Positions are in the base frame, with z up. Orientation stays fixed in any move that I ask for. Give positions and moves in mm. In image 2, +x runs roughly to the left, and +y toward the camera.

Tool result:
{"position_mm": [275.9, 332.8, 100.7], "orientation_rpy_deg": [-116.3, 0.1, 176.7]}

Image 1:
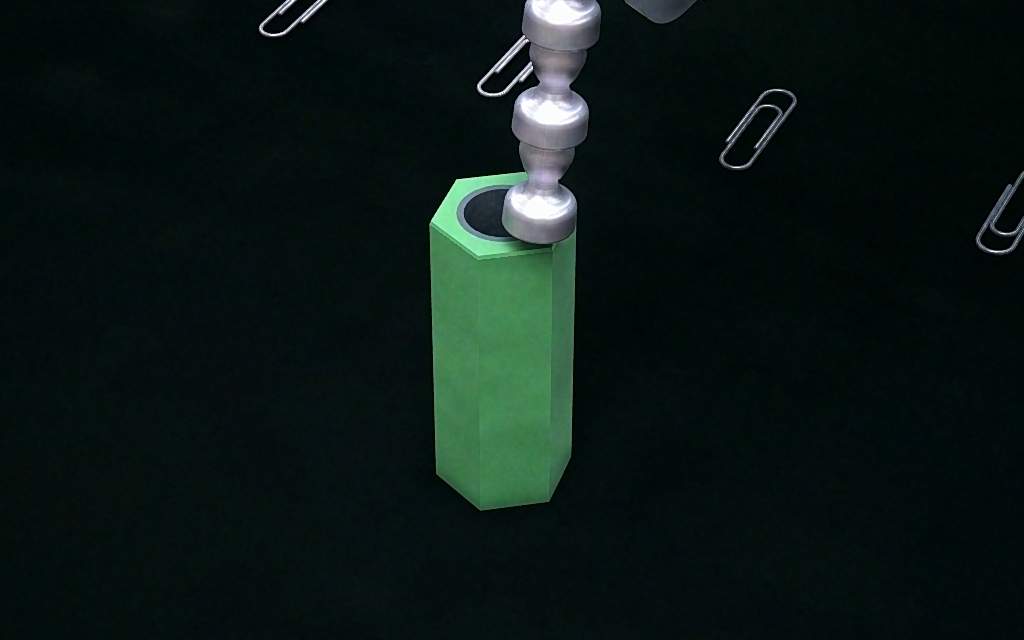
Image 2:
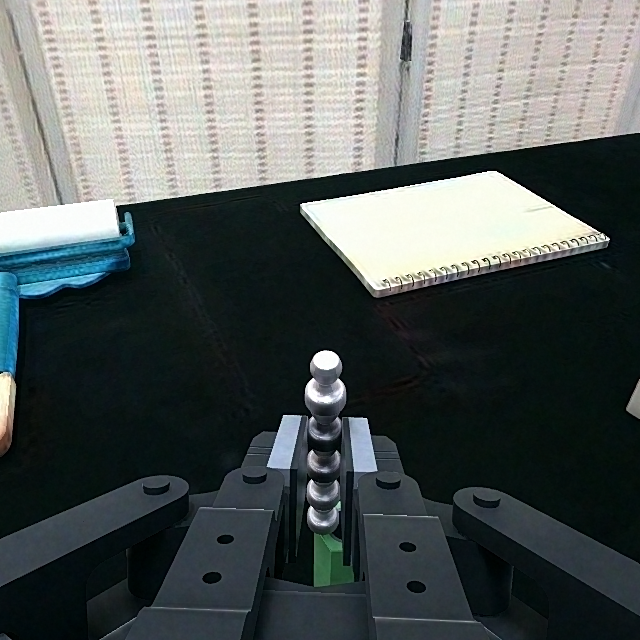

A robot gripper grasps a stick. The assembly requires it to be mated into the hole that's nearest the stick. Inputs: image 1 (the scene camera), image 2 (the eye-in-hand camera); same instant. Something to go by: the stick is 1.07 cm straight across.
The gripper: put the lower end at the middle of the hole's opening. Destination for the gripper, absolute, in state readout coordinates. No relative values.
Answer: [267.9, 332.9, 98.2]
